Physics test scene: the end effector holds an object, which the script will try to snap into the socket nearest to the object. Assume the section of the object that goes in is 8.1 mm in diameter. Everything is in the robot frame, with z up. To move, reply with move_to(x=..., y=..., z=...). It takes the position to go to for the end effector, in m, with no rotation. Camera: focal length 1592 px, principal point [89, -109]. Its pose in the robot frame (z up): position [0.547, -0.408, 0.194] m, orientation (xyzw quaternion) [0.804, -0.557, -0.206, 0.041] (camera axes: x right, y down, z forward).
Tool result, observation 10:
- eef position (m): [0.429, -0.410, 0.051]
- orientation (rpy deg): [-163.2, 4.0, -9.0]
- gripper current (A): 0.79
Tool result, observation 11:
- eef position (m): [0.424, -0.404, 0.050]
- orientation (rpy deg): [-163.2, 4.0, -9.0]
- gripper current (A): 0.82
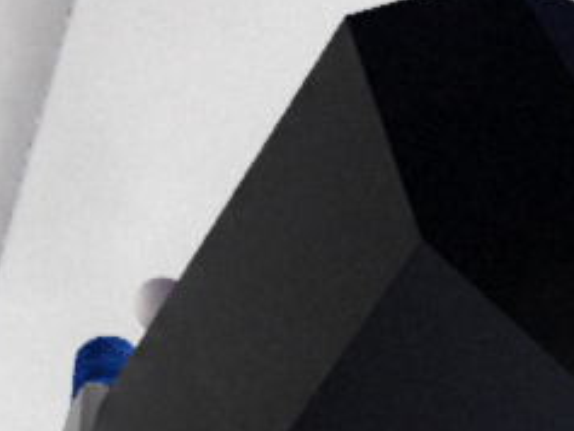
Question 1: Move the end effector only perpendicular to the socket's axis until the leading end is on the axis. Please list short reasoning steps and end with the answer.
Now at [0.424, -0.404, 0.050]
Move by [0.001, -0.004, 0.000]
x: 0.424 + 0.001 = 0.425
y: -0.404 - 0.004 = -0.408
z: 0.050 + 0.000 = 0.050
So: move_to(x=0.425, y=-0.408, z=0.050)
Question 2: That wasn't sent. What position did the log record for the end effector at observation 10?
[0.429, -0.410, 0.051]
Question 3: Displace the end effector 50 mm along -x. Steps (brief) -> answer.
Now at [0.424, -0.404, 0.050]
Move by [-0.050, 0.000, 0.000]
x: 0.424 - 0.050 = 0.374
y: -0.404 + 0.000 = -0.404
z: 0.050 + 0.000 = 0.050
So: move_to(x=0.374, y=-0.404, z=0.050)
